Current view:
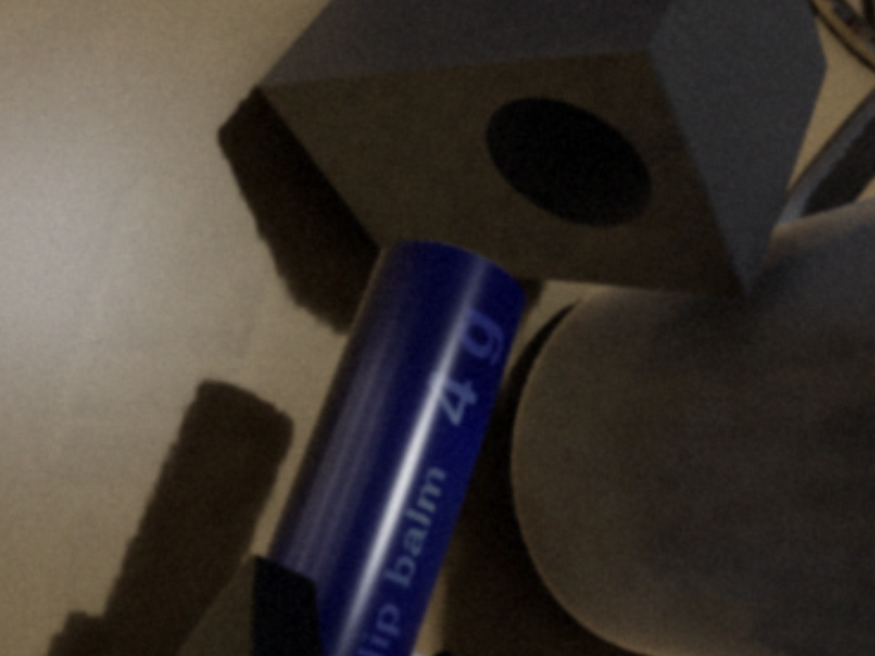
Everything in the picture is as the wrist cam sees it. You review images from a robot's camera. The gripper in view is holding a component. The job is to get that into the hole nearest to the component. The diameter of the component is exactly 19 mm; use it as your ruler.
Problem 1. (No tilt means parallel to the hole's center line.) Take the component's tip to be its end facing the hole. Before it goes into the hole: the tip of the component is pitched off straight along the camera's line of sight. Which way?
Toward the lens
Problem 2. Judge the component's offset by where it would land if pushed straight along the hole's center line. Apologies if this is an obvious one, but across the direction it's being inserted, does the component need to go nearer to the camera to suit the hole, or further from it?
further
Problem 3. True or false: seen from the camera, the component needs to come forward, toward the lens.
False
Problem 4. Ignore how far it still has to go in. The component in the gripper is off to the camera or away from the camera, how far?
To the camera, 1.1 mm.
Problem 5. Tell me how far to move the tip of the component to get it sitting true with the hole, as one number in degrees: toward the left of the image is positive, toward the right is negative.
-11°
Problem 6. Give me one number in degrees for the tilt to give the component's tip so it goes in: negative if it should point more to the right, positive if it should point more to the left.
-11°
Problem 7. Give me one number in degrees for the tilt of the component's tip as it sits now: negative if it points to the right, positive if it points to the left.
+11°
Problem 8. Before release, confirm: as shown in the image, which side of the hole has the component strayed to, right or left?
Left
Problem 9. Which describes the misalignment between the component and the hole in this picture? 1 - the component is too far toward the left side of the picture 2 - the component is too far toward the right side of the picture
1
